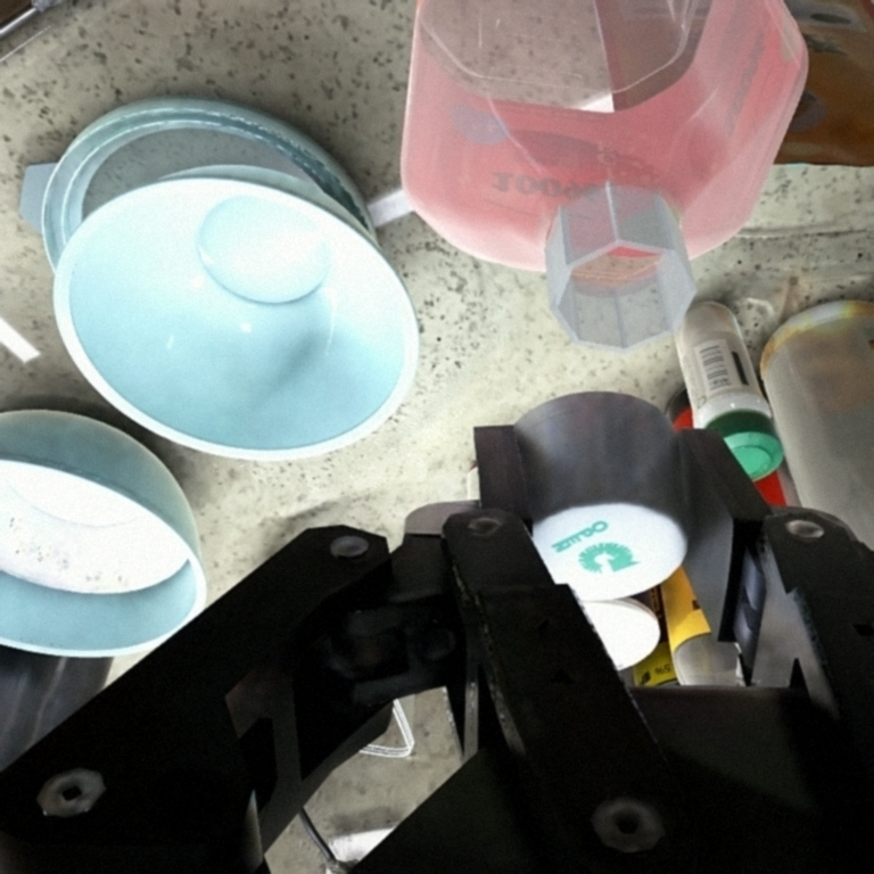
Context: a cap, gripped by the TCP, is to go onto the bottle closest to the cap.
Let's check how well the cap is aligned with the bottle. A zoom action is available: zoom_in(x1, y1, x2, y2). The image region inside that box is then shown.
zoom_in(330, 150, 860, 680)
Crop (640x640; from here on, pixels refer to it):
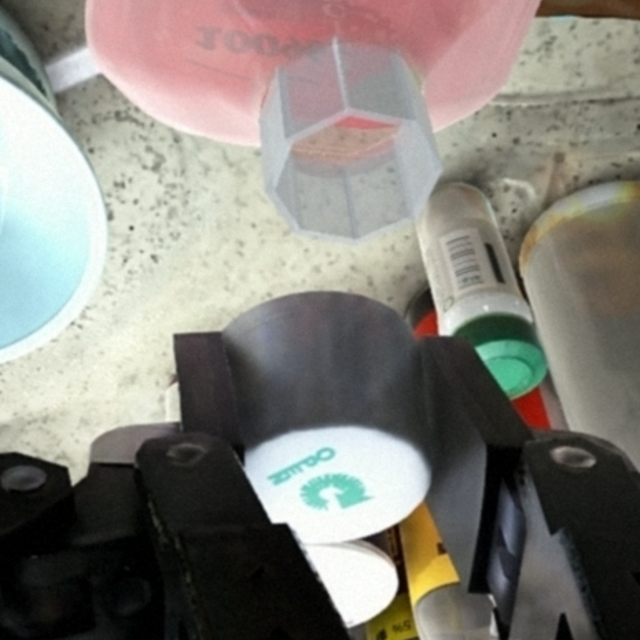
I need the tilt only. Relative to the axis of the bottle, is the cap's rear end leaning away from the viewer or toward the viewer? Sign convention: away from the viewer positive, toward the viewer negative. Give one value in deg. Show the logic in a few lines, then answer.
Leading end at (311, 364)
20 mm back along its center line: (325, 469)
If it were straight, that would be at (322, 468)
The difference has a component of 1.4 px away from the viewer
At about 4.26 px/mm, that's 1.4 / 4.26 = 0.3 mm
Its rear end leans asin(0.3 / 20) = 1° that way, so its leading end points toward the viewer
Answer: +1
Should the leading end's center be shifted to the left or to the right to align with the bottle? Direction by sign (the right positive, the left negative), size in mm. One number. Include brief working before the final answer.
Leading end at (311, 364), bottle at (352, 180)
Gap along the axis ≈ 22.5 mm
Pushed straight on, it lands at (300, 266)
Its miss has a component of 63.5 px to the left
Scale that way ≈ 6.26 px/mm
Offset = 63.5 / 6.26 = 10.1 mm
Answer: +10.1
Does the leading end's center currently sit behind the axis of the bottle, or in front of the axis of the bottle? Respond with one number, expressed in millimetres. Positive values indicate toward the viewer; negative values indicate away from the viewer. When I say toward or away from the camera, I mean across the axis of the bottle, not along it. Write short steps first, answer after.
Leading end at (311, 364), bottle at (352, 180)
Gap along the axis ≈ 22.5 mm
Pushed straight on, it lands at (300, 266)
Its miss has a component of 76.7 px away from the viewer
Scale that way ≈ 4.66 px/mm
Offset = 76.7 / 4.66 = 16.5 mm
Answer: -16.5
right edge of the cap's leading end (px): (419, 349)
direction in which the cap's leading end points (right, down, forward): [0.01, -0.73, 0.68]
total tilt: 1°
